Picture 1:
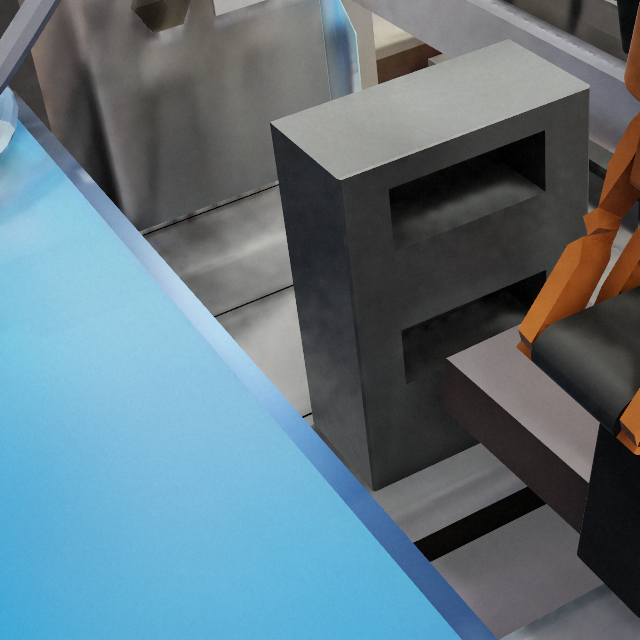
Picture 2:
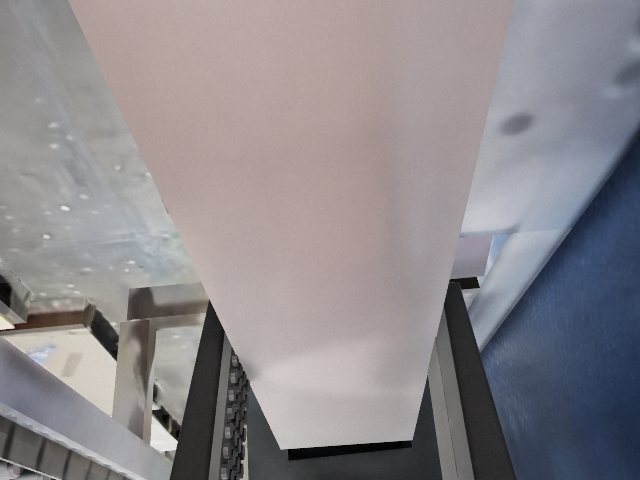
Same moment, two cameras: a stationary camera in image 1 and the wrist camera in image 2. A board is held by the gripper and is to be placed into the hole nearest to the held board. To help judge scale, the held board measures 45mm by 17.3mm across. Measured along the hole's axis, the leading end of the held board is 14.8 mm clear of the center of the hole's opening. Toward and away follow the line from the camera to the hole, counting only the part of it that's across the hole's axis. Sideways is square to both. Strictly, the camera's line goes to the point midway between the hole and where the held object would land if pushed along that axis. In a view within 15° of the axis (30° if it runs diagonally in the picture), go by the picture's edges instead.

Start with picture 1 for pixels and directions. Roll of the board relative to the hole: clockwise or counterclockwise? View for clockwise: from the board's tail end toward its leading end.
Clockwise
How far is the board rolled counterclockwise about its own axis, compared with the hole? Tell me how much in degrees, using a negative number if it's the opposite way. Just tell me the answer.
-3
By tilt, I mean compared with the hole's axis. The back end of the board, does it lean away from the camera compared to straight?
Yes
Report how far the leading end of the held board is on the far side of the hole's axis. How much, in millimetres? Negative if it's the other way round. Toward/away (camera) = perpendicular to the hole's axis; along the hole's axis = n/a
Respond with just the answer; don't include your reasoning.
1
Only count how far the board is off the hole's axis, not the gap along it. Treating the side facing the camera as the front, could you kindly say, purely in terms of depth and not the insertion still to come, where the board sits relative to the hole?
Behind it
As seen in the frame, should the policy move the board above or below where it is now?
Below
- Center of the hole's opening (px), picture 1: (476, 326)
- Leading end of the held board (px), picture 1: (513, 351)
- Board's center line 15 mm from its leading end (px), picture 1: (551, 383)
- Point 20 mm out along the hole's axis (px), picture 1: (519, 364)
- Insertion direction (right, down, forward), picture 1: [-0.47, -0.48, 0.74]
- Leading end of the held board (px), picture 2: (344, 419)
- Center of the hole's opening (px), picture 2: (347, 428)
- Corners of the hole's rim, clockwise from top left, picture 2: (283, 410), (403, 397), (412, 447), (287, 460)
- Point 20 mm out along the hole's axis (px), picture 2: (350, 415)
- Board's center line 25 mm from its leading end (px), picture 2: (341, 394)
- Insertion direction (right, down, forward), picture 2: [-0.02, 0.52, 0.85]
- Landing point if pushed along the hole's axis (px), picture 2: (342, 429)
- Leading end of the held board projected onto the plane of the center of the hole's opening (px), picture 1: (482, 324)
